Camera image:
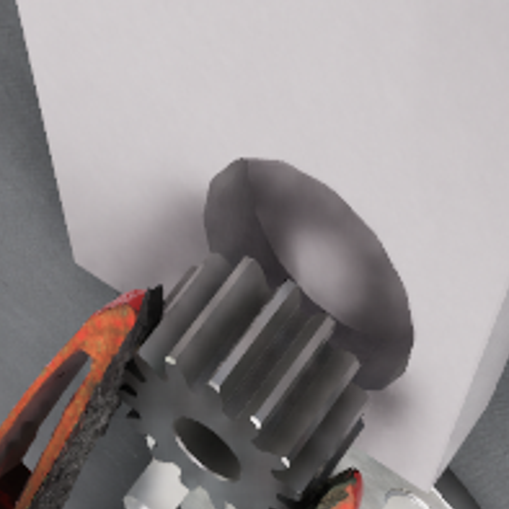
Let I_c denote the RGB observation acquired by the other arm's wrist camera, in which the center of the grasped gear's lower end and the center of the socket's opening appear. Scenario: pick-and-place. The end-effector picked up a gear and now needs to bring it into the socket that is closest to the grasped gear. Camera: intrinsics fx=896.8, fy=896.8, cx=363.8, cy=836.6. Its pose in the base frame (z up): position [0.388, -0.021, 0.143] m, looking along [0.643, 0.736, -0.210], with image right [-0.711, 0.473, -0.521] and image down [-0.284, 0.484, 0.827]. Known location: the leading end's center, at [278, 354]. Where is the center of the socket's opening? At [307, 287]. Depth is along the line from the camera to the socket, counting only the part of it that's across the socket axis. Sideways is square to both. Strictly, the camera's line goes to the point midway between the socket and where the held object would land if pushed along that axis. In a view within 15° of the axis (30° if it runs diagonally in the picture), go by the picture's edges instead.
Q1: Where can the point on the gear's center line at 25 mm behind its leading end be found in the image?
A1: [207, 449]

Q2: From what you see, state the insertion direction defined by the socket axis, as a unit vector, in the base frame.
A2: [0.00, 0.00, -1.00]

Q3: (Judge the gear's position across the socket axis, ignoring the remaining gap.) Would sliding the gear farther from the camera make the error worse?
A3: Yes

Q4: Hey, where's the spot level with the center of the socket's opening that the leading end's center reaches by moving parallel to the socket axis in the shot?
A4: [300, 325]

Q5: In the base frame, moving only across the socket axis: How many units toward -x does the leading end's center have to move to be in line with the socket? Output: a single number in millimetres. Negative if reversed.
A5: 7.7

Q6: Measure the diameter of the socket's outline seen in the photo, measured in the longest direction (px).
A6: 273 px

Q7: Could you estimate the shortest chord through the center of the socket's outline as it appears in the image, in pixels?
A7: 154 px

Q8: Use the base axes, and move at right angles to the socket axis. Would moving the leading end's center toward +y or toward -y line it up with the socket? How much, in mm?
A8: -y, 7.1 mm

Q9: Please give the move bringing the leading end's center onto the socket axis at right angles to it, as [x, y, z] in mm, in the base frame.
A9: [-7.7, -7.1, 0.0]

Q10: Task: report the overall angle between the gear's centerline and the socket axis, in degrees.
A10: 0.7°
